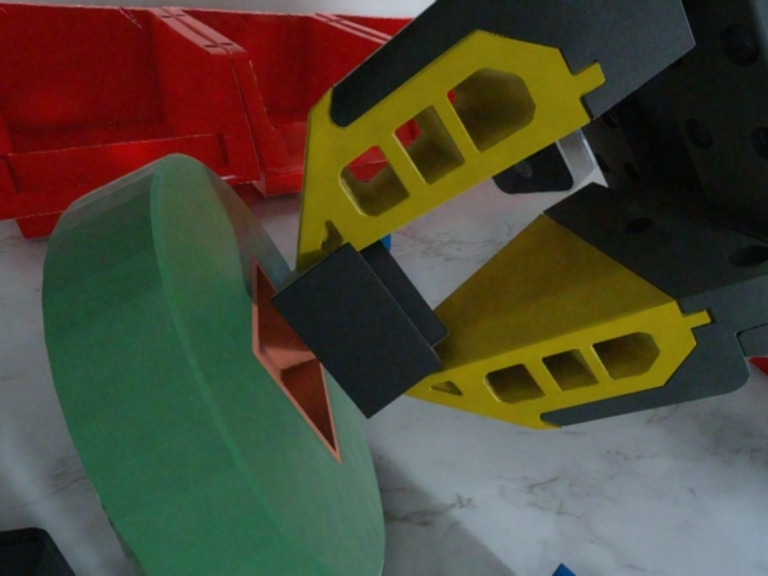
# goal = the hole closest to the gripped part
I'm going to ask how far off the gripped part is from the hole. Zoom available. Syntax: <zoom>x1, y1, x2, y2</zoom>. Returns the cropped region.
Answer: <zoom>160, 160, 550, 550</zoom>
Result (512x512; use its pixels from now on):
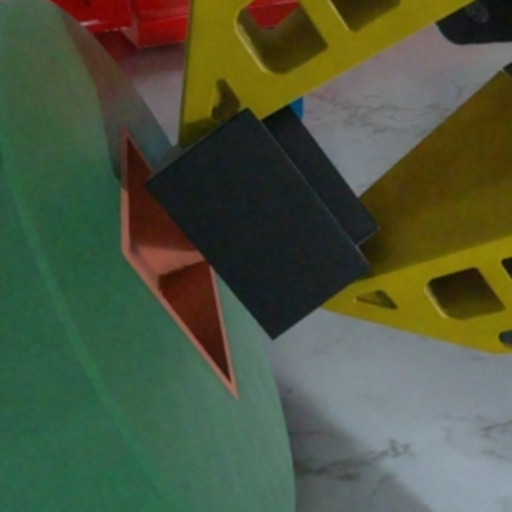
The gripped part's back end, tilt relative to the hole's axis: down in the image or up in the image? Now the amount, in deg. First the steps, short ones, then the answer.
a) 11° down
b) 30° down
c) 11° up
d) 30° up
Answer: Leading end at (214, 235)
20 mm back along its center line: (305, 167)
If it were straight, that would be at (317, 186)
The difference has a component of 22.4 px up in the image
At about 5.74 px/mm, that's 22.4 / 5.74 = 3.9 mm
Its back end leans asin(3.9 / 20) = 11° that way, so its leading end points down in the image
So: c
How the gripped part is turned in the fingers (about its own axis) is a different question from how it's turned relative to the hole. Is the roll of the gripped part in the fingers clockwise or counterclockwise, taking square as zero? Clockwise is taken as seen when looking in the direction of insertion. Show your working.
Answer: Across its leading end, its midline runs from (156, 165) to (268, 301)
Square in the fingers, that would run from (155, 169) to (266, 294)
So it's rolled about 11° clockwise
So: clockwise
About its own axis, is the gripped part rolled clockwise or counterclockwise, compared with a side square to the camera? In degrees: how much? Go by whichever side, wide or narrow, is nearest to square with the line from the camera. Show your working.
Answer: Across its leading end, its midline runs from (156, 165) to (268, 301)
Square to the camera, that would run from (160, 163) to (267, 307)
So it's rolled about 12° counterclockwise
So: counterclockwise, 12°
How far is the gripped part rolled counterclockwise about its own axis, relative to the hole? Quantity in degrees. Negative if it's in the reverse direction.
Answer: -23
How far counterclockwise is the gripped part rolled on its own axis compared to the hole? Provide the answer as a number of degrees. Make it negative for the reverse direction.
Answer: -23
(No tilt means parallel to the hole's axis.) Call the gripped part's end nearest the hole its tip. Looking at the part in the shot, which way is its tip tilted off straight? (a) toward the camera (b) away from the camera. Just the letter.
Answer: b
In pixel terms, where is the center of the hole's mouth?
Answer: (177, 255)
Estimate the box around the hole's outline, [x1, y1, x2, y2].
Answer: [126, 135, 231, 385]
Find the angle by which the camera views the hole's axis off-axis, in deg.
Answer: 76°
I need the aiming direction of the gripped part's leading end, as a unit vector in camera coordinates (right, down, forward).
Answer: [-0.80, 0.60, 0.04]
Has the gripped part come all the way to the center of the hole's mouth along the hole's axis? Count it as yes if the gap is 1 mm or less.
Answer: no
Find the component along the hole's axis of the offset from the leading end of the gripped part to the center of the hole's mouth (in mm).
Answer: 7.4 mm
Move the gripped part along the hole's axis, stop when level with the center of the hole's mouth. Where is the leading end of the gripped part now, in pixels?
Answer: (176, 253)
